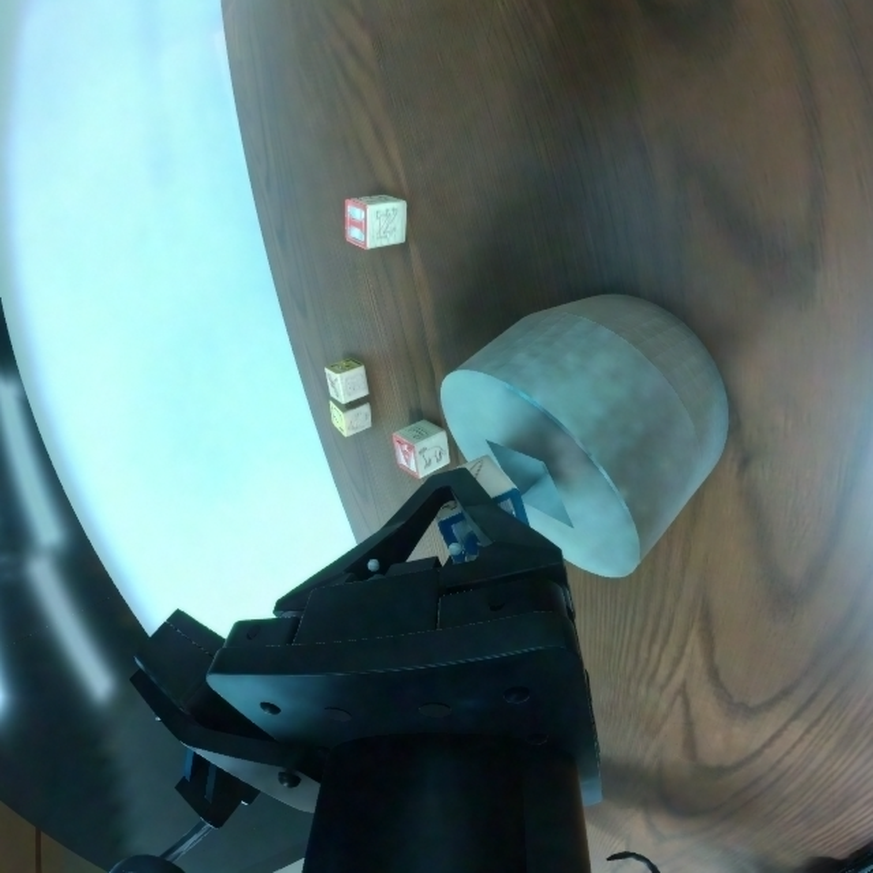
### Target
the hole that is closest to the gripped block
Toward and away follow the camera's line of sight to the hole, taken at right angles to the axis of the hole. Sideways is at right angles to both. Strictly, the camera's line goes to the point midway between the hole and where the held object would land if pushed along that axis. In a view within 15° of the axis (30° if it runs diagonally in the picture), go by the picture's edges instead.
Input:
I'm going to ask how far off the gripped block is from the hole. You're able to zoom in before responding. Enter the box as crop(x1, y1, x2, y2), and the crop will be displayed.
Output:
crop(420, 390, 630, 600)
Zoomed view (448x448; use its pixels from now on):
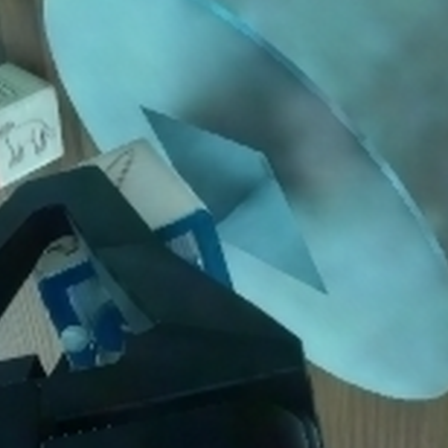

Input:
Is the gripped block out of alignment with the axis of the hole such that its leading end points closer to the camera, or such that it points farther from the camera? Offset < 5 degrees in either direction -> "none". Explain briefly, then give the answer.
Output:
If it were straight, the gripped block would be seen about 73° from end-on
It's seen about 80° from end-on
Its back end leans 80 - 73 = 7° farther from the camera, so its leading end points closer to the camera
=> Closer

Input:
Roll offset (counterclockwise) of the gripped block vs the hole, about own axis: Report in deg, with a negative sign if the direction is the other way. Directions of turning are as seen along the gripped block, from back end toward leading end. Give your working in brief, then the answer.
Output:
Across its leading end, its midline runs from (176, 166) to (217, 295)
Matched to the hole, that would run from (177, 167) to (217, 294)
So it's rolled about 1° counterclockwise
=> 1

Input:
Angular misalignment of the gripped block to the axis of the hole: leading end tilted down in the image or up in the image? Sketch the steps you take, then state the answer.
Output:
Leading end at (198, 234)
20 mm back along its center line: (96, 280)
If it were straight, that would be at (117, 309)
The difference has a component of 35.8 px up in the image
At about 5.7 px/mm, that's 35.8 / 5.7 = 6.3 mm
Its back end leans asin(6.3 / 20) = 18° that way, so its leading end points down in the image
=> Down

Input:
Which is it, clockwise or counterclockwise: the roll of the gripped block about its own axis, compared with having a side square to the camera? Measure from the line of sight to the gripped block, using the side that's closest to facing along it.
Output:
Clockwise
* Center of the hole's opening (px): (233, 199)
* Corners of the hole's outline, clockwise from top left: (139, 104), (264, 153), (329, 296), (209, 233)
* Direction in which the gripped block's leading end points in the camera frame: [0.92, -0.39, 0.07]
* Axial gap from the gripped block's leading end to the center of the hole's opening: 9.5 mm
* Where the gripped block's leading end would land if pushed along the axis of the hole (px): (234, 199)
